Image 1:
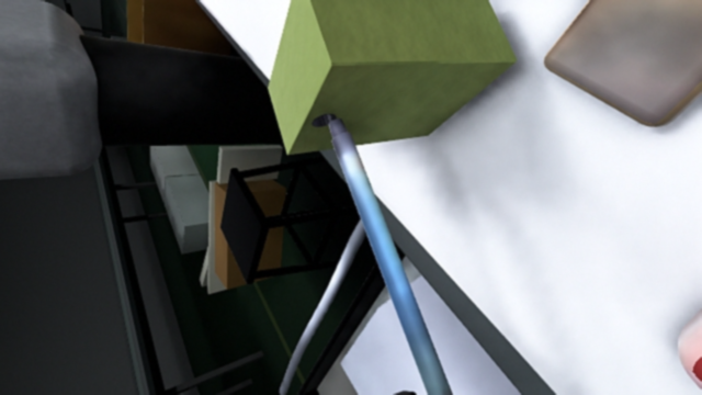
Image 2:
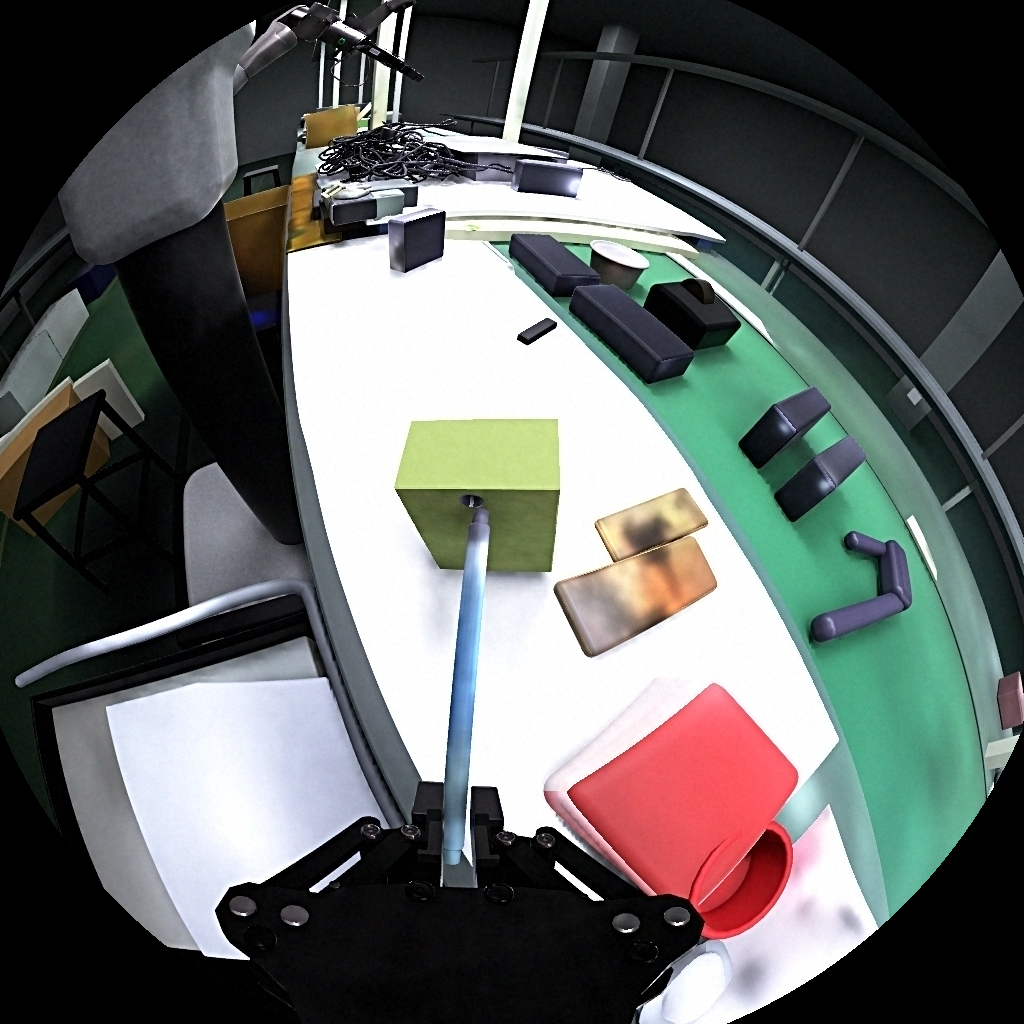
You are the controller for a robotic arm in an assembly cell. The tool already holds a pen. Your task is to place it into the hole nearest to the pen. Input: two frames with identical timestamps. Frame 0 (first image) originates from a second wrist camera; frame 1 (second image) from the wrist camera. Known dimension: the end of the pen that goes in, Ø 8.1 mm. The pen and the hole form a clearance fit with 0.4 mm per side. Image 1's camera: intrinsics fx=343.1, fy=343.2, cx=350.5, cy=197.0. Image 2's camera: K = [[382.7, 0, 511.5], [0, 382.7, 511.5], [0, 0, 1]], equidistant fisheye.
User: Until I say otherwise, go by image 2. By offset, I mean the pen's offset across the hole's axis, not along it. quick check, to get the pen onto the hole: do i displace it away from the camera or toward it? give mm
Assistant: toward the camera, 1.7 mm
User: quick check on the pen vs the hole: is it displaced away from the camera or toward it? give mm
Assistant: away from the camera, 1.7 mm
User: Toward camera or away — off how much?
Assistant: 1.7 mm away from the camera.
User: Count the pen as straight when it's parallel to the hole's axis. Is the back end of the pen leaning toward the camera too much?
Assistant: No
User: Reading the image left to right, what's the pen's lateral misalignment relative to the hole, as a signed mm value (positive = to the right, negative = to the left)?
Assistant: +4.2 mm
